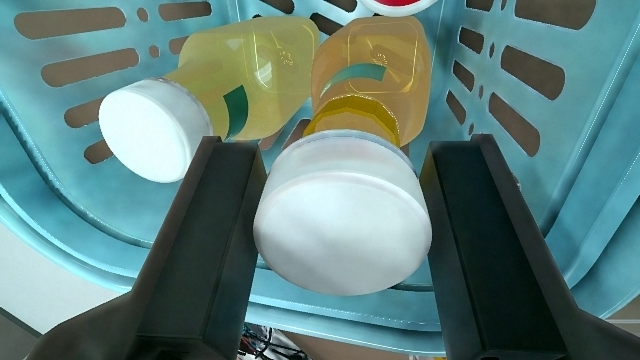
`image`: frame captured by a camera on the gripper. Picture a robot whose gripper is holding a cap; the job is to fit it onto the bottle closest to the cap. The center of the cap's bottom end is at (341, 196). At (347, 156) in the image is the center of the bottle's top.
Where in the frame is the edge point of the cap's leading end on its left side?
(266, 180)
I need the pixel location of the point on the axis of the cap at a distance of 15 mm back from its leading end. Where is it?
(340, 240)
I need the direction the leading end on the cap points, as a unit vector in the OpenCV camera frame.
[0.07, -0.59, 0.80]
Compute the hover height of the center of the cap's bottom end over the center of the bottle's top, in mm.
25 mm
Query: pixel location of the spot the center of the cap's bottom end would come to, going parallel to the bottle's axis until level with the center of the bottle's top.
(354, 152)
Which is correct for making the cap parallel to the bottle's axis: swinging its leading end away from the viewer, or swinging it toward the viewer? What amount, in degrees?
away, 1 degree
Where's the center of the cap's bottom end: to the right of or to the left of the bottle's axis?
right
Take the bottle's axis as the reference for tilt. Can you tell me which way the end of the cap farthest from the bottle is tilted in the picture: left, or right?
Right
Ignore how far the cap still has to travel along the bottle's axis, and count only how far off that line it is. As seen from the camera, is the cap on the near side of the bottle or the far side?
near
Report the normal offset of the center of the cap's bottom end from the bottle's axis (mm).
3 mm
